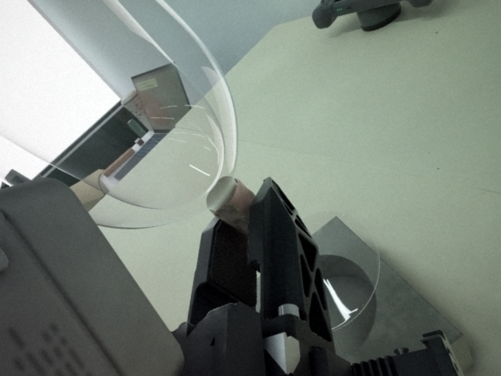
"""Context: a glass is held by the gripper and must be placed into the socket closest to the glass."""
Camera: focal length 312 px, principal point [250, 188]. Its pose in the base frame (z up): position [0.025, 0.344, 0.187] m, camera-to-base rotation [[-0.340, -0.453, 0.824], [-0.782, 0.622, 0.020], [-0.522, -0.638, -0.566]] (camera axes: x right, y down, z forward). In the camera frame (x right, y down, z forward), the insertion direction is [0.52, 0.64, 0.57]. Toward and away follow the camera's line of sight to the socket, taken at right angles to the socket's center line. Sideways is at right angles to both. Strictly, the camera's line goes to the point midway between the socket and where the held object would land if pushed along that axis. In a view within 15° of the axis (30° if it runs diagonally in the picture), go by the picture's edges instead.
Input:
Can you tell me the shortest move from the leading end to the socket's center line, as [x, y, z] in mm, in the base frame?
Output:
[9.9, 14.2, 0.0]
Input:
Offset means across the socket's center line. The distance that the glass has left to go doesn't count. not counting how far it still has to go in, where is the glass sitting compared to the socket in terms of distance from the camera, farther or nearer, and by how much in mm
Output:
nearer, 11.0 mm
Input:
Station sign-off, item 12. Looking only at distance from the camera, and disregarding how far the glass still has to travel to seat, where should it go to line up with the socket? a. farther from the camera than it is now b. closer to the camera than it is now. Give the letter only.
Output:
a
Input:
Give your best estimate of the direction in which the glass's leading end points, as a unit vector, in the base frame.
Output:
[0.02, -0.14, -0.99]
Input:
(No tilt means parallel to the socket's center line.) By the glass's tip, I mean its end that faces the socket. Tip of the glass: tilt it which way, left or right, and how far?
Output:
8° to the left
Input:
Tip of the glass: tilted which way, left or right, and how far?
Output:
8° to the right
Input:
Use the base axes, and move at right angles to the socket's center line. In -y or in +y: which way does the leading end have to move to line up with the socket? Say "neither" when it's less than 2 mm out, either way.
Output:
+y
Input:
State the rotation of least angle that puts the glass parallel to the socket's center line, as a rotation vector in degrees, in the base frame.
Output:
[8, 1, 0]
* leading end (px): [316, 267]
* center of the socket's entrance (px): [318, 303]
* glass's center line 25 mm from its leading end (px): [291, 248]
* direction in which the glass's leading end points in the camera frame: [0.62, 0.53, 0.58]
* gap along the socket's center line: 0.0435 m
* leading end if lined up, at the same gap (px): [288, 271]
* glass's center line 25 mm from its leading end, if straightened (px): [296, 242]
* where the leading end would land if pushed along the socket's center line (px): [344, 301]
